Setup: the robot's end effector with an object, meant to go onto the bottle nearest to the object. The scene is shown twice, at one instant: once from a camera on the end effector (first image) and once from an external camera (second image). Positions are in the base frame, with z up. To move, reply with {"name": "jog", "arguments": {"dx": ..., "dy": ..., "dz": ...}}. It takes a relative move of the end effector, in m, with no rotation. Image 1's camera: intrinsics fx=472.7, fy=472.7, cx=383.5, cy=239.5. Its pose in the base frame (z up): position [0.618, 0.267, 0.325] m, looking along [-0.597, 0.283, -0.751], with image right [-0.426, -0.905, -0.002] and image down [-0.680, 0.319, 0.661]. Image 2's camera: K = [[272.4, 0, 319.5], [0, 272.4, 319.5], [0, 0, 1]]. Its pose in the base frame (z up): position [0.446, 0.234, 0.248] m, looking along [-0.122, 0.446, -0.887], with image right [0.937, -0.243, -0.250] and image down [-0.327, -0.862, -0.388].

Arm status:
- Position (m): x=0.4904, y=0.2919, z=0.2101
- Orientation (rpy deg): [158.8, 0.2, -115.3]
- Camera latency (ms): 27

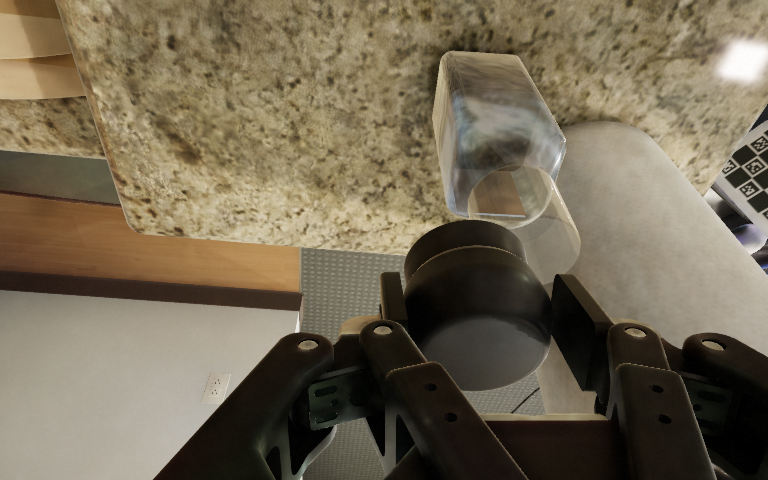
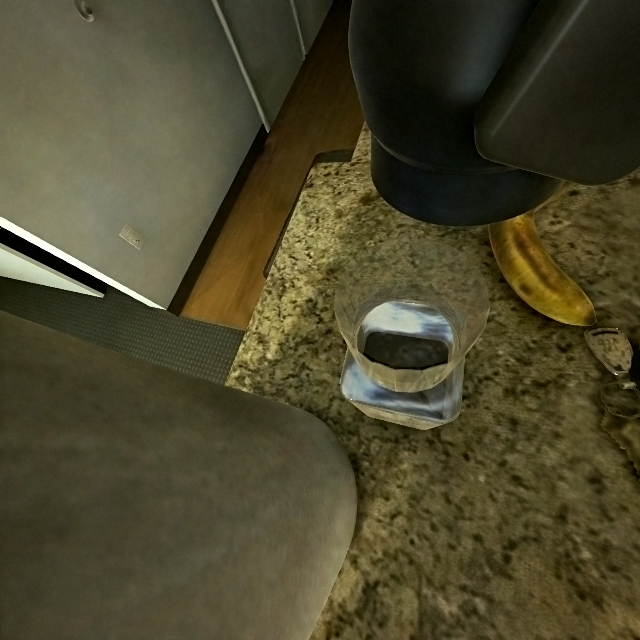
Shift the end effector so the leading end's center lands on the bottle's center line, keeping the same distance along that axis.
{"name": "jog", "arguments": {"dx": -0.0242, "dy": -0.0243, "dz": 0.0000}}
